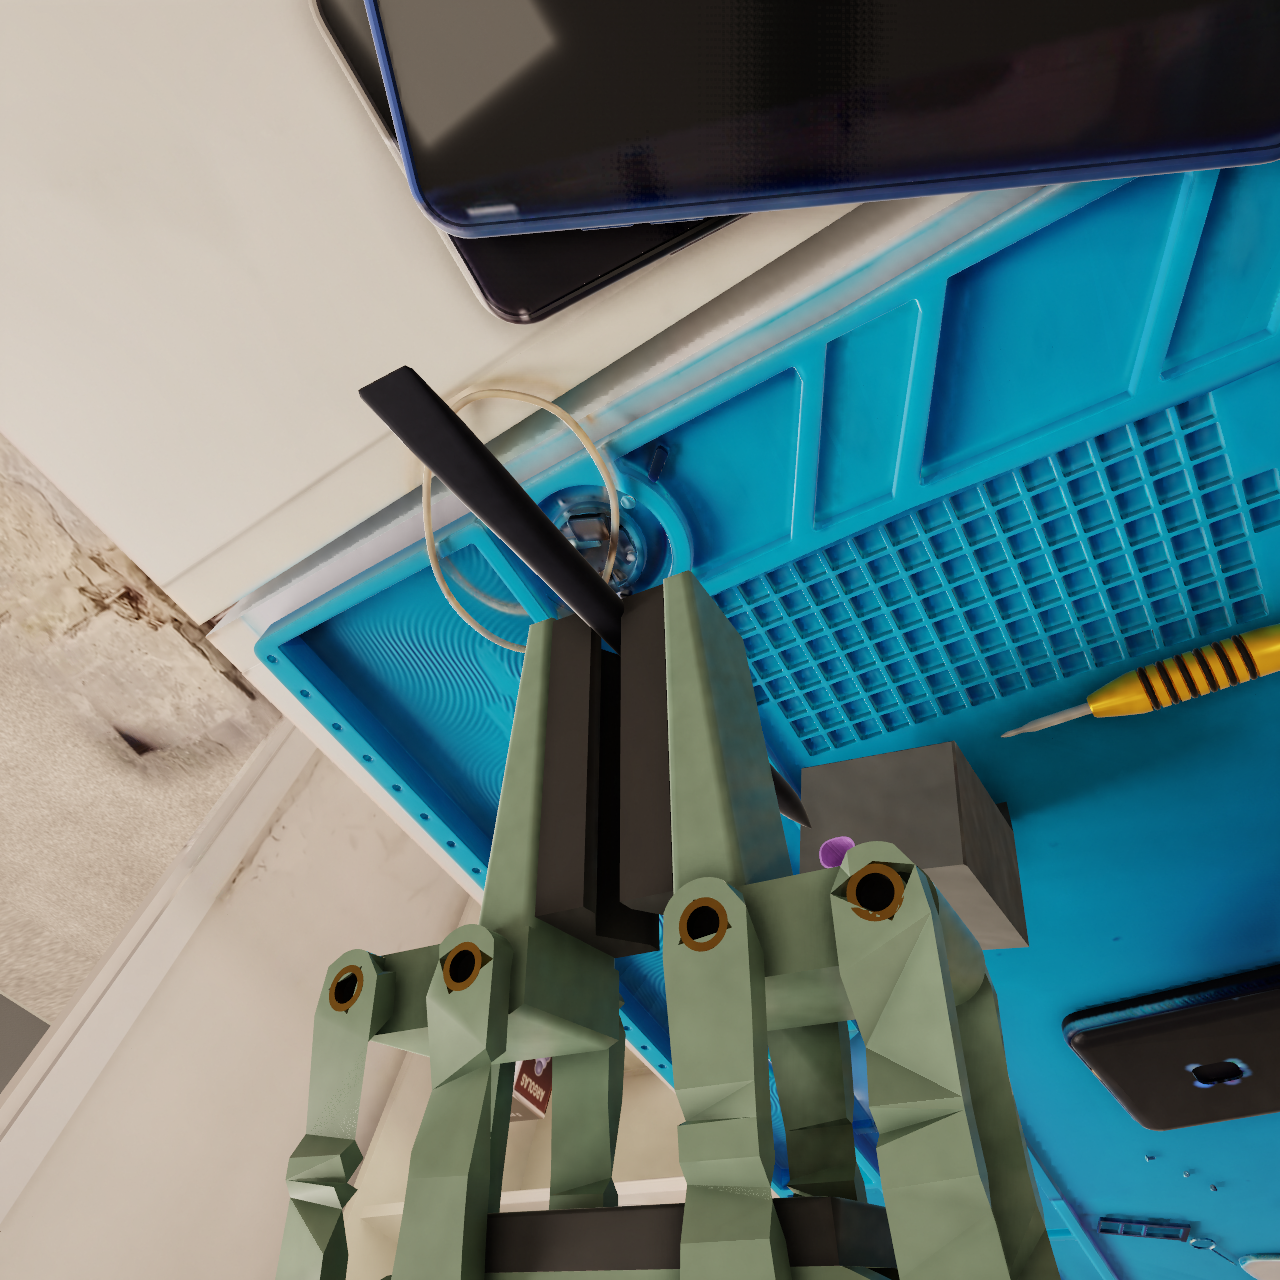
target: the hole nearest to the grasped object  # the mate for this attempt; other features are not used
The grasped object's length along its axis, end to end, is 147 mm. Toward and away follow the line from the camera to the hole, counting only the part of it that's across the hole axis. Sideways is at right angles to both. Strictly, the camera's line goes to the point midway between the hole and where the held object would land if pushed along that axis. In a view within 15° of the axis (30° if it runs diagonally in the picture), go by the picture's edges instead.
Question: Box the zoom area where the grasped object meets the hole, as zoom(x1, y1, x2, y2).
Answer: zoom(770, 780, 900, 910)
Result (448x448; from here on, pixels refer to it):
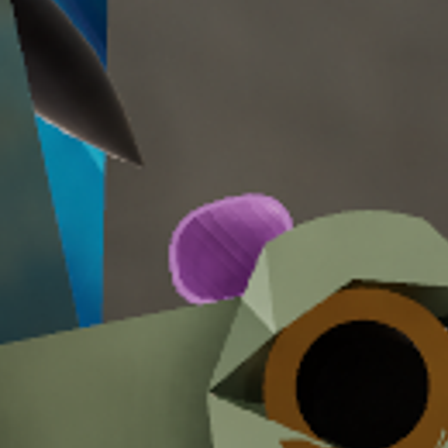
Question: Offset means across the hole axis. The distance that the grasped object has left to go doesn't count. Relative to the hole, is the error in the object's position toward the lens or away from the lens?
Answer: Toward the lens
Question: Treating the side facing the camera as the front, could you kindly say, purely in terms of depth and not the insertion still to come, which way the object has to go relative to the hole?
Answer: Toward the back
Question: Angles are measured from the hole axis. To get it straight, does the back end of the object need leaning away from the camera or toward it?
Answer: Away from the camera
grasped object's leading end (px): [140, 163]
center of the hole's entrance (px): [231, 249]
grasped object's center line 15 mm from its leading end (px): [61, 81]
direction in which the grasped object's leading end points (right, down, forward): [0.48, 0.51, 0.71]
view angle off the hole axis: 33 degrees
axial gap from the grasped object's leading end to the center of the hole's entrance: 19.4 mm
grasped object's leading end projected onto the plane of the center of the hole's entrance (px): [251, 277]
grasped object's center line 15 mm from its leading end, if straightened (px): [45, 67]
